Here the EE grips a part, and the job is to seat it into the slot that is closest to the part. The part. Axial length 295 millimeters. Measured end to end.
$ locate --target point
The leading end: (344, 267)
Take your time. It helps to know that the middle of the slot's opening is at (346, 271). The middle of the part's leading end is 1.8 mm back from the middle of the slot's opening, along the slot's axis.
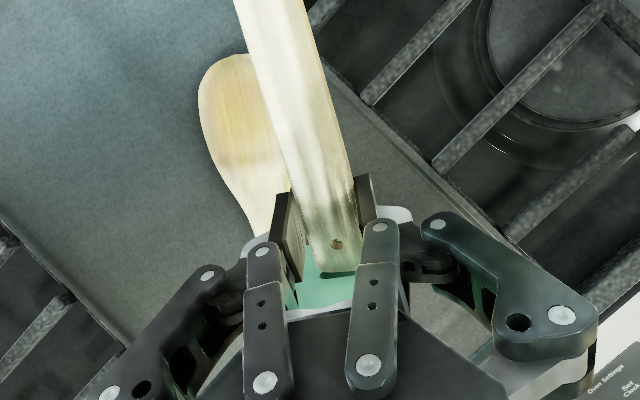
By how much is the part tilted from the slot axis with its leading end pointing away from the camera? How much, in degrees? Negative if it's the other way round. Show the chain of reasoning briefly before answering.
If it were straight, the part would be seen about 57° from end-on
It's seen about 43° from end-on
Its back end leans 57 - 43 = 14° towards the camera, so its leading end points away from the camera
So: 14
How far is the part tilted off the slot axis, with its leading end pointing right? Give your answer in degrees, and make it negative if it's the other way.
-1
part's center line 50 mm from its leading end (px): (319, 186)
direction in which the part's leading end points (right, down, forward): [0.24, 0.76, 0.61]
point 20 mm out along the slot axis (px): (335, 237)
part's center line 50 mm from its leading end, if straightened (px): (314, 174)
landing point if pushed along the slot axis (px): (345, 270)
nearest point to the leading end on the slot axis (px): (345, 268)
